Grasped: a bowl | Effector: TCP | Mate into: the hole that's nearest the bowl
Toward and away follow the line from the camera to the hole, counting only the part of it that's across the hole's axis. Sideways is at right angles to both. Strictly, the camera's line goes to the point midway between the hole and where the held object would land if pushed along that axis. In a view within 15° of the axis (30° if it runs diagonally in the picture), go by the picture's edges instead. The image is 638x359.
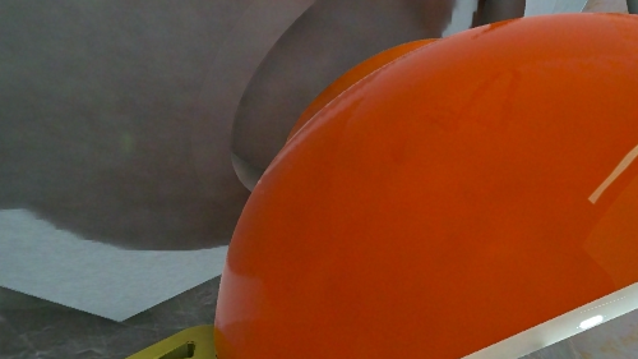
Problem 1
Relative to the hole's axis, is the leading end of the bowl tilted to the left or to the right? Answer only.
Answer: right
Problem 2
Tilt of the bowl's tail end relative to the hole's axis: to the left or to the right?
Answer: left
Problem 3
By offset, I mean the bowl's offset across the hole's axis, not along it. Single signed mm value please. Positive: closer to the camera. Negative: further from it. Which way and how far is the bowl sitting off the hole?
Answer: 5.0
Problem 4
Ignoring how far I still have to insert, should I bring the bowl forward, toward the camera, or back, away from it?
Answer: I should bring it back.
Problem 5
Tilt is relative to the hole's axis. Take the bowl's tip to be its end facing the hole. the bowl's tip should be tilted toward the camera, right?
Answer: yes
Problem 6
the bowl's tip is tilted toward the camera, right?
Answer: no
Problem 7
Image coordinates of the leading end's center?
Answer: (379, 130)
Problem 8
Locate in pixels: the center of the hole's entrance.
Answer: (378, 110)
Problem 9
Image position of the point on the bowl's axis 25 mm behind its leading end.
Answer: (426, 210)
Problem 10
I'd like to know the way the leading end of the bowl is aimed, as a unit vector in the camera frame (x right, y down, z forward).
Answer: [-0.36, -0.84, 0.40]
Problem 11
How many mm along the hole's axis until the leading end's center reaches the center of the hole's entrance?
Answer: 8.1 mm
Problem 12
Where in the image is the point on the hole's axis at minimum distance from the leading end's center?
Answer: (393, 132)
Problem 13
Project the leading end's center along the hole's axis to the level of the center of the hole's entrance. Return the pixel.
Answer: (364, 108)
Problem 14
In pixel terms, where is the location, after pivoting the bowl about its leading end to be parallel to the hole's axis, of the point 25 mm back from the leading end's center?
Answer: (431, 208)
